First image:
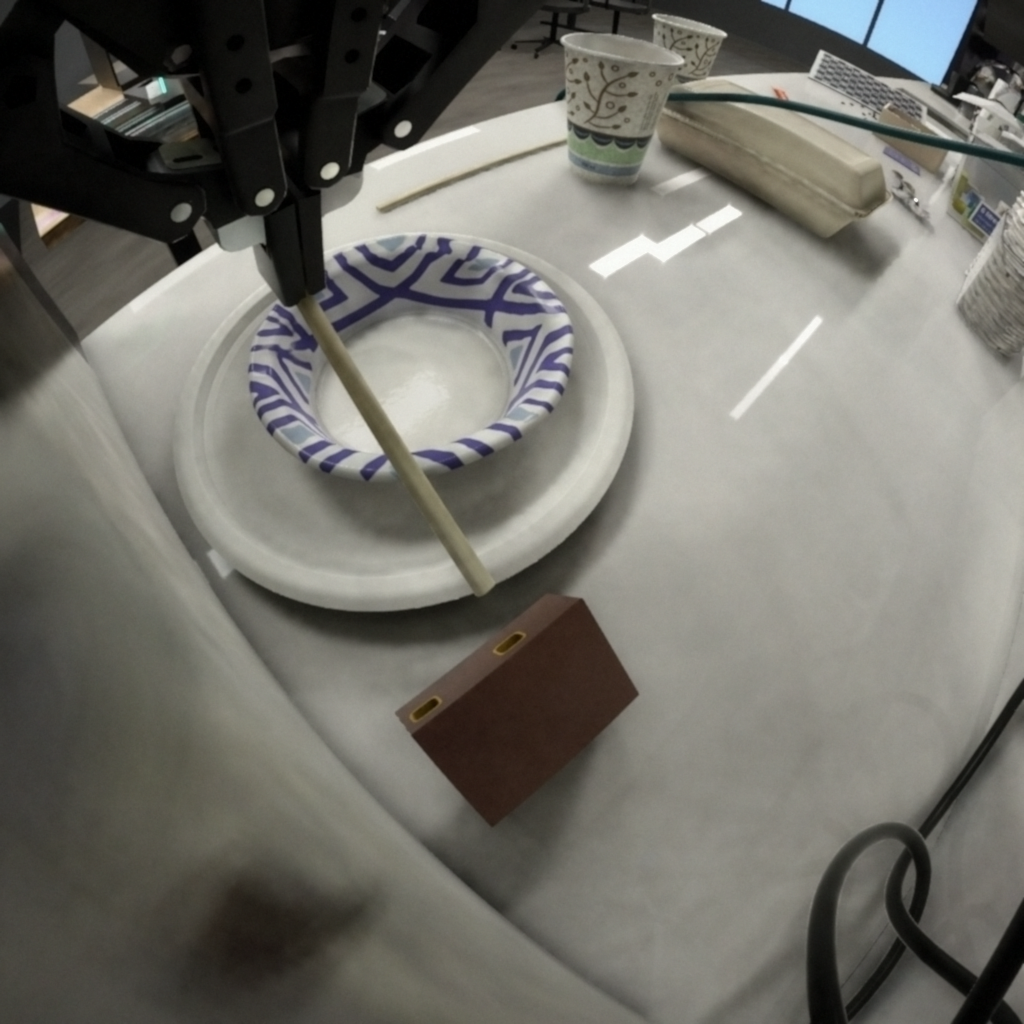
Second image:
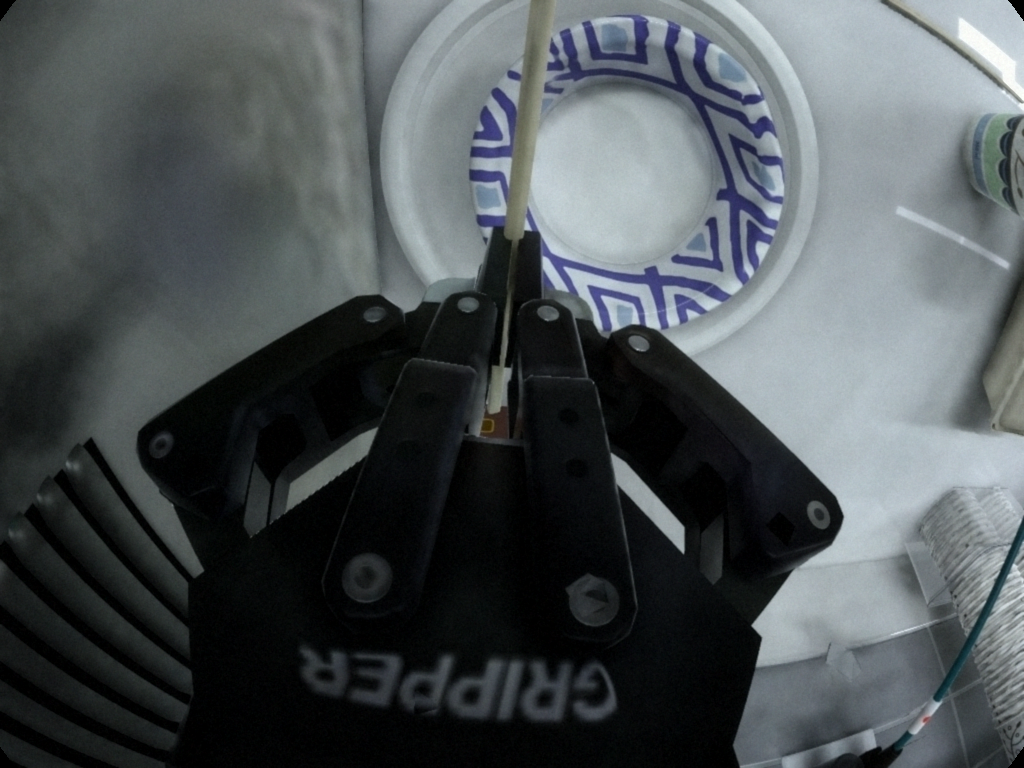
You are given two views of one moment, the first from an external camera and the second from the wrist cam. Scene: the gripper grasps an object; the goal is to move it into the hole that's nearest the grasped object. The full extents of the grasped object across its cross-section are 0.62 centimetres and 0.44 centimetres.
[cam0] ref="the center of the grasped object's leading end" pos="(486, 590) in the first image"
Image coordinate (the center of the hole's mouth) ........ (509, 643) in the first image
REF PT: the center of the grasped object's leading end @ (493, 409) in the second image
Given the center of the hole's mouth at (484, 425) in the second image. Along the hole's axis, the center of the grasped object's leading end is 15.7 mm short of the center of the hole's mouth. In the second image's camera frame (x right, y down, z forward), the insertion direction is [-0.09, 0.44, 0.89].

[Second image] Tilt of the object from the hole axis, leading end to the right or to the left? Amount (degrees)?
1 deg right
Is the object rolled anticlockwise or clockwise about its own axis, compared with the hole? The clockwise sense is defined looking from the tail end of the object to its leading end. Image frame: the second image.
anticlockwise
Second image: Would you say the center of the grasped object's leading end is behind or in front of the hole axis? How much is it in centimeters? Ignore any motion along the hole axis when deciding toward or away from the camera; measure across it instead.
0.3 cm behind
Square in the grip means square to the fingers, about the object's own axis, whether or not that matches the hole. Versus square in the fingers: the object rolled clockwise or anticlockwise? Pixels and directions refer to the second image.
anticlockwise
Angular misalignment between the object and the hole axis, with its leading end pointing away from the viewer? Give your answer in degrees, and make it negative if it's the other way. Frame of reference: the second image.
-1
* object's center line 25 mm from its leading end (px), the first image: (438, 517)
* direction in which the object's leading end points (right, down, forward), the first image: [0.52, 0.84, 0.16]
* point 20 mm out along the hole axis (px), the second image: (486, 411)
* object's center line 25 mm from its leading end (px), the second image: (495, 388)
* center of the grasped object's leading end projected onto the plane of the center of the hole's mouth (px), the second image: (492, 420)
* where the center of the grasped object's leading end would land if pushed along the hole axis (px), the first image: (514, 633)
